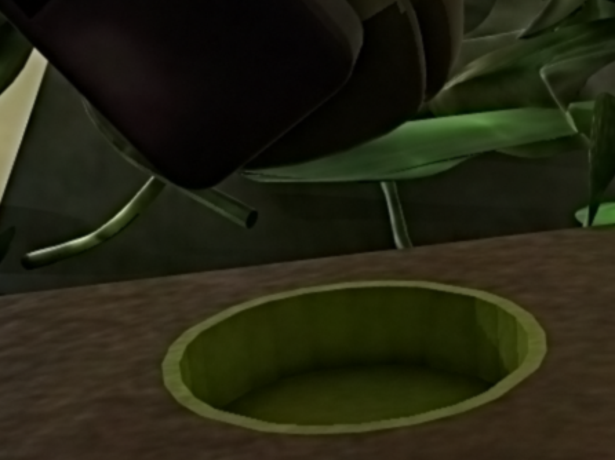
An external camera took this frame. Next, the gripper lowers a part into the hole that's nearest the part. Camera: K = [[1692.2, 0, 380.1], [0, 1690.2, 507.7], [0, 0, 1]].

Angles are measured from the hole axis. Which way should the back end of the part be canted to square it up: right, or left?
It should be canted right.

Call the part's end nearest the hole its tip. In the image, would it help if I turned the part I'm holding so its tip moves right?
No

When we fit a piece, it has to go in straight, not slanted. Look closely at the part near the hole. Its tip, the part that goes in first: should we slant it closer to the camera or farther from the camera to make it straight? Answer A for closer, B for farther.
A

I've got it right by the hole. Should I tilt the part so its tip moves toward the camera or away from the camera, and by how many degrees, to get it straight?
Tip toward the camera, 13°

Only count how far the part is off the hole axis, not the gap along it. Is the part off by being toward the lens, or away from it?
Away from the lens, 3.5 mm.

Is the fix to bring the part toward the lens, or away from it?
Toward the lens, 3.5 mm.

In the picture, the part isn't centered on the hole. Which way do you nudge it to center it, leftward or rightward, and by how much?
Rightward, 3.5 mm
